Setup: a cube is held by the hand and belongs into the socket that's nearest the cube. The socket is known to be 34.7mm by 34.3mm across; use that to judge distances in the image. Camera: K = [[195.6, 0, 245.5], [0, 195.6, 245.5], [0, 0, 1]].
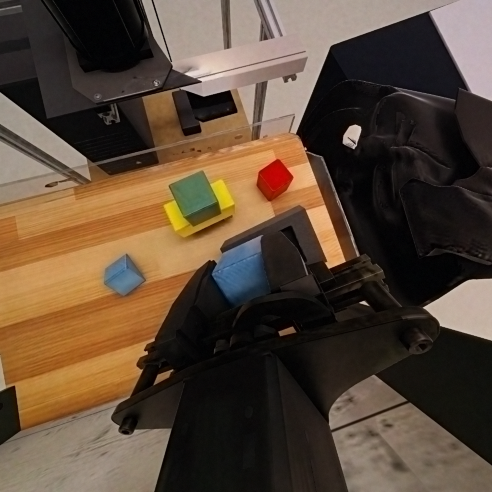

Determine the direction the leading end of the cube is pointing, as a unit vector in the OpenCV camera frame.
[0.09, -0.33, 0.94]
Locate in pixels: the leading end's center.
(252, 262)
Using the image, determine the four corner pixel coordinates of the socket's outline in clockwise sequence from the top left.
(252, 243), (291, 225), (307, 261), (269, 277)
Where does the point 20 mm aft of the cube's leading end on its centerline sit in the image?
(250, 277)
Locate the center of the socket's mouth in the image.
(280, 252)
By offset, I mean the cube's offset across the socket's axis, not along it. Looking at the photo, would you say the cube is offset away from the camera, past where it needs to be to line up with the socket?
No
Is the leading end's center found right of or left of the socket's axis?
left
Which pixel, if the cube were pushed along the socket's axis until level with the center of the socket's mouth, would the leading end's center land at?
(254, 245)
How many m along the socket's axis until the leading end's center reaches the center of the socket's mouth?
0.0367 m
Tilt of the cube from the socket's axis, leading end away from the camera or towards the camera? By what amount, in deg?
1° towards
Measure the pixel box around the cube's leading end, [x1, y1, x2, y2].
[222, 233, 282, 288]
